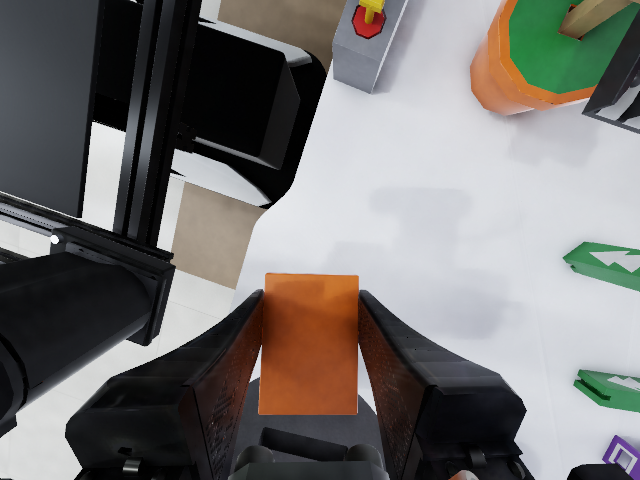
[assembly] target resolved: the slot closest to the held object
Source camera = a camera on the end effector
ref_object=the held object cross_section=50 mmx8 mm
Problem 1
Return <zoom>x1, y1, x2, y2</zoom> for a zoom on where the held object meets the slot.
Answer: <zoom>90, 130, 440, 480</zoom>
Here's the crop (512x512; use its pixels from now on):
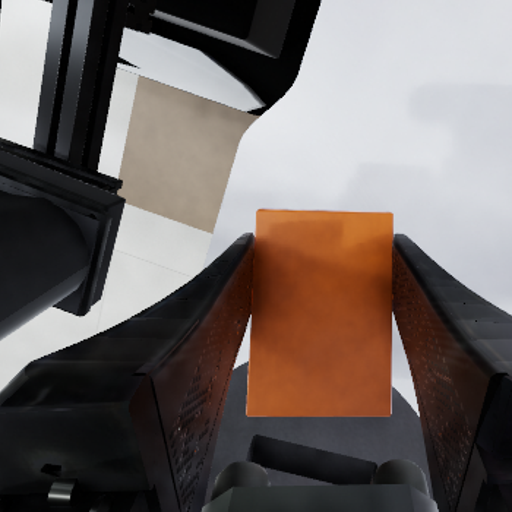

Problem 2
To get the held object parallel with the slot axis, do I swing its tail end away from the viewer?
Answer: No

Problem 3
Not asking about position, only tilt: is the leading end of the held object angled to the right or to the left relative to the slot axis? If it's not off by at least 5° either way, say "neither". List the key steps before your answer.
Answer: Leading end at (319,409)
50 mm back along its center line: (323,264)
If it were straight, that would be at (345,284)
The difference has a component of 27.5 px to the left
At about 2.9 px/mm, that's 27.5 / 2.9 = 9.5 mm
Its tail end leans asin(9.5 / 50) = 11° that way, so its leading end points to the right
Final answer: Right

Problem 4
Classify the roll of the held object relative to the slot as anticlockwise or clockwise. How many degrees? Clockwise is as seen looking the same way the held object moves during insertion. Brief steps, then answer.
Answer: Across its leading end, its midline runs from (248,409) to (389,409)
Matched to the slot, that would run from (250,405) to (390,414)
So it's rolled about 5° anticlockwise
Final answer: 5° anticlockwise

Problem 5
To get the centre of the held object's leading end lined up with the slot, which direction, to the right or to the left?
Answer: Right

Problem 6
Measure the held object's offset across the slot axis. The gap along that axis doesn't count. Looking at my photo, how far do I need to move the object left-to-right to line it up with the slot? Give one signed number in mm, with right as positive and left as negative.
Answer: +1.9 mm

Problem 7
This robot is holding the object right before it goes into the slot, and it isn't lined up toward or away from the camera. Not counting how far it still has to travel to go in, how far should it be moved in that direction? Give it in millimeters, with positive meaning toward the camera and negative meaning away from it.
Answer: -7.4 mm

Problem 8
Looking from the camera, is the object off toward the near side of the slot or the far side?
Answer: Near side
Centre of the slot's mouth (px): (313,462)
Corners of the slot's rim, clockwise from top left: (254,433), (377,463), (379,494), (244,462)
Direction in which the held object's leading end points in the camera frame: [-0.03, 1.00, -0.09]
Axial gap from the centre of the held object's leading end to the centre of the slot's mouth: 34.0 mm
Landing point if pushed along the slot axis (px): (304,483)
